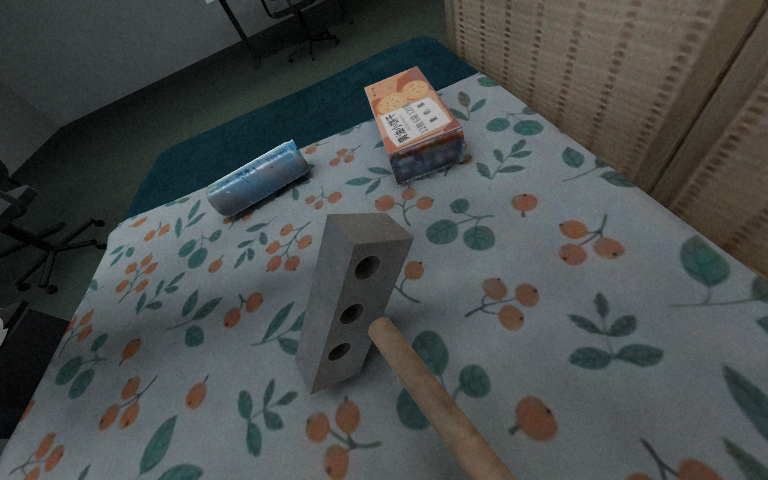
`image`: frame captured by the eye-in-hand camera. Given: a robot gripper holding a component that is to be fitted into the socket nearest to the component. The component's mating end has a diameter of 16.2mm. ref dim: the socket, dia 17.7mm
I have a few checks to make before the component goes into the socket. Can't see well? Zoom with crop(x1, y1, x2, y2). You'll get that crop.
crop(320, 250, 460, 390)
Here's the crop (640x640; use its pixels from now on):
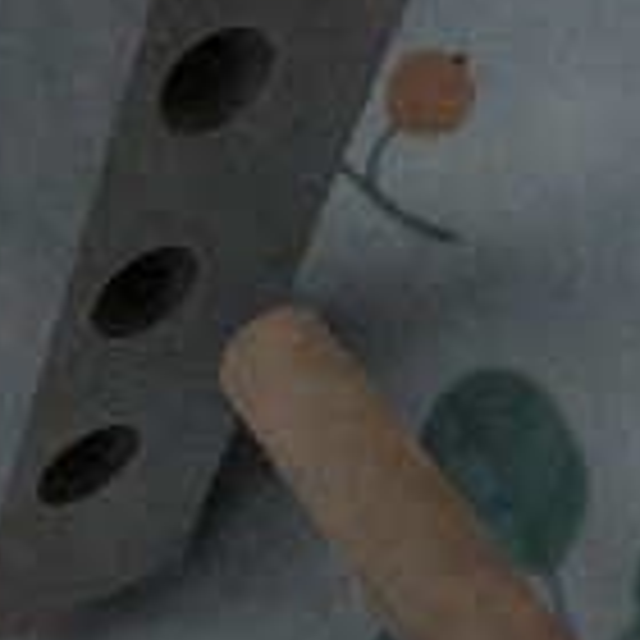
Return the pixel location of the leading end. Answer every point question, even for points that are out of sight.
(256, 334)
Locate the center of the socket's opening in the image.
(146, 292)
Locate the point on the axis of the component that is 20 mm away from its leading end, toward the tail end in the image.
(339, 445)
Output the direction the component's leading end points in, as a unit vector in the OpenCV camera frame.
[-0.56, -0.53, 0.64]
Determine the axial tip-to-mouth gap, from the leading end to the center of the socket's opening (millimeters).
14.7
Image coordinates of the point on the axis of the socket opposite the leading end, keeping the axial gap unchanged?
(198, 368)
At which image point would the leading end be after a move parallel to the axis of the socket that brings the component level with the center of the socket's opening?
(202, 261)
